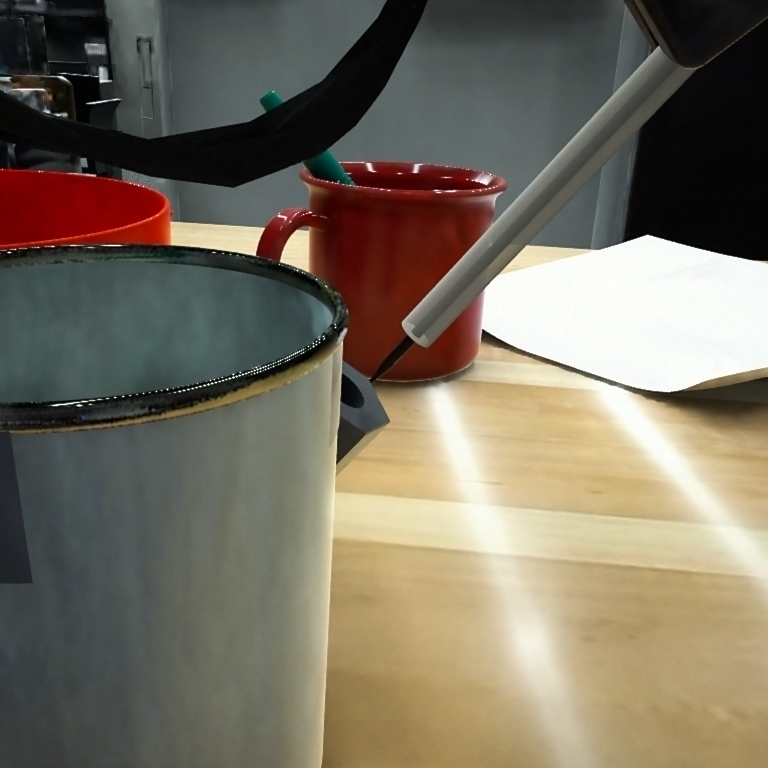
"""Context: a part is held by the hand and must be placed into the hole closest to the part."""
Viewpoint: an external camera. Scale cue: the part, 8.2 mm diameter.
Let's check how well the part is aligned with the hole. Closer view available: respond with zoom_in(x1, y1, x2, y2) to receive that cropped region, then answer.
zoom_in(260, 270, 450, 460)
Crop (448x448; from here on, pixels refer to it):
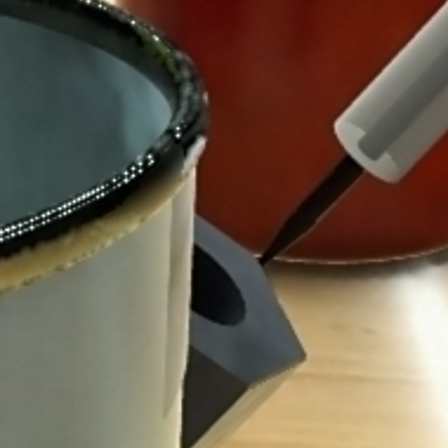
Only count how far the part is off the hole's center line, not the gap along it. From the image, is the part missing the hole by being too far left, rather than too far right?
No
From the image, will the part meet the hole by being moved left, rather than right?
Yes
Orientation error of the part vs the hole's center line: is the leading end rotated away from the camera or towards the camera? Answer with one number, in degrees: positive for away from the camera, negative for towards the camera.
0
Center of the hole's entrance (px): (196, 278)
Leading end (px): (260, 263)
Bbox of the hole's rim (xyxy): [146, 231, 246, 326]
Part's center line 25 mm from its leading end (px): (430, 84)
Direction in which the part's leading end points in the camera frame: [-0.64, 0.66, 0.39]
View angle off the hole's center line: 65 degrees
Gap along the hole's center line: 5.5 mm
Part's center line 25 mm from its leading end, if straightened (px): (429, 84)
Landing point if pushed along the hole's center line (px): (226, 300)
